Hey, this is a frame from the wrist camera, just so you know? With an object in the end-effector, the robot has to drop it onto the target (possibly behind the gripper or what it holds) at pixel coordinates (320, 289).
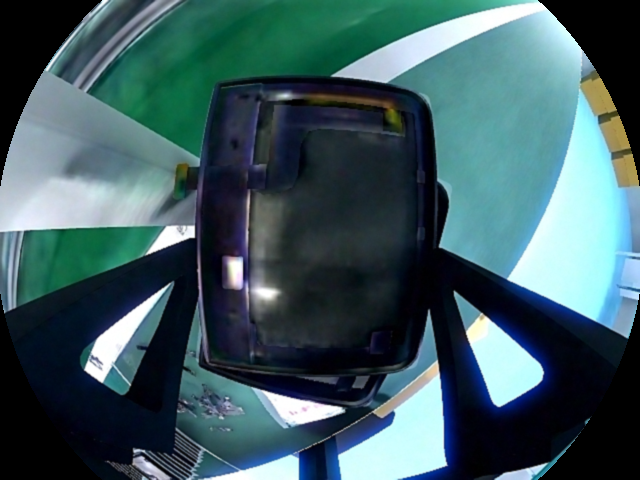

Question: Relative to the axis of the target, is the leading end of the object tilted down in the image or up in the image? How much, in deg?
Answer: 0°

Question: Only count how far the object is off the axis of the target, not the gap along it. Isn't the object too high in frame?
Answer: Yes

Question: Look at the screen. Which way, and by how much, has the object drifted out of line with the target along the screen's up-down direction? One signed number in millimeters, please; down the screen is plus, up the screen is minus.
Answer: -25.2 mm

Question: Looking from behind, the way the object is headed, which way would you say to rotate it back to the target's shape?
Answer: Clockwise.

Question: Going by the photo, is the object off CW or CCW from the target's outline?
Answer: It's off 15° CCW.

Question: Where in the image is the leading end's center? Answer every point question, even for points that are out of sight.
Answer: (316, 225)

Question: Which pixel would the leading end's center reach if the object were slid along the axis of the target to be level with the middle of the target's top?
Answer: (316, 226)

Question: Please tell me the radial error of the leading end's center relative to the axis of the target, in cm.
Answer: 2.52
